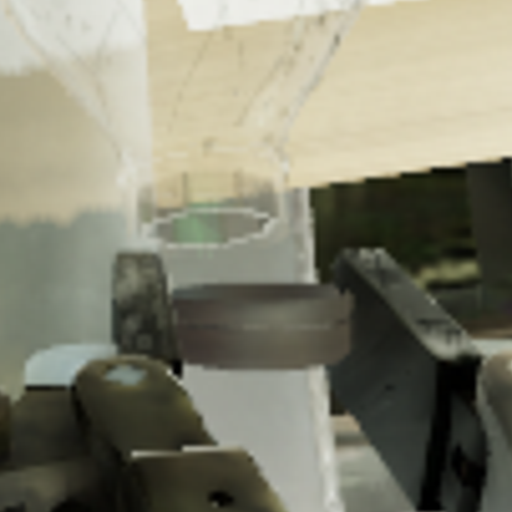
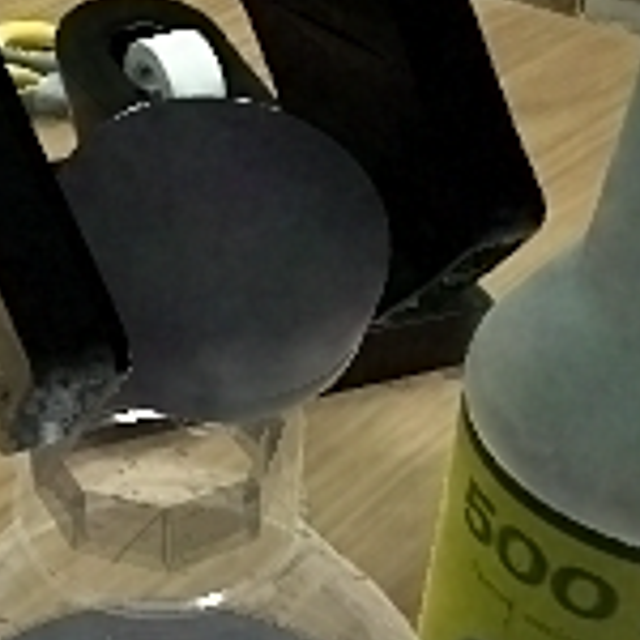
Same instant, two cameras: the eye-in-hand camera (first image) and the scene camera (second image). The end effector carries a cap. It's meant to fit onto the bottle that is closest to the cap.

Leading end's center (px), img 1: (256, 291)
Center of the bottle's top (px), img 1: (207, 229)
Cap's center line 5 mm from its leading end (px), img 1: (256, 325)
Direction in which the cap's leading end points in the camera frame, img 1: [-0.03, -1.00, -0.08]
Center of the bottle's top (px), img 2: (156, 429)
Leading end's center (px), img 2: (202, 286)
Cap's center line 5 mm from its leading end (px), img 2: (212, 247)
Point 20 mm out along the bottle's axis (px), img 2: (154, 224)
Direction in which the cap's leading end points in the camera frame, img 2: [-0.04, 0.53, 0.85]
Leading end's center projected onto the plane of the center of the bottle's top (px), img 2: (200, 386)
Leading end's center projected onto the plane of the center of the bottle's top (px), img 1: (250, 221)
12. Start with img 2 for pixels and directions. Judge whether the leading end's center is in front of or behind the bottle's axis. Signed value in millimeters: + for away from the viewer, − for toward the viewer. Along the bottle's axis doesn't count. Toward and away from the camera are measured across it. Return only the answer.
+5.7
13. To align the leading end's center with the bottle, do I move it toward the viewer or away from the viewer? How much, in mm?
Toward, 5.7 mm
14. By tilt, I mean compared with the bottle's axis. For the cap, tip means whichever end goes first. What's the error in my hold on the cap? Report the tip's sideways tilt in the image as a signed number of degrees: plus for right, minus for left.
-8°
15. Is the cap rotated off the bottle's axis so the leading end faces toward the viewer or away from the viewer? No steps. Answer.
Away
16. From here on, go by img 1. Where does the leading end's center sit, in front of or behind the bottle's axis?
In front
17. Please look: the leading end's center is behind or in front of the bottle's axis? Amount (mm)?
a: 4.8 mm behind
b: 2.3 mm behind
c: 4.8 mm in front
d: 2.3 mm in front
d
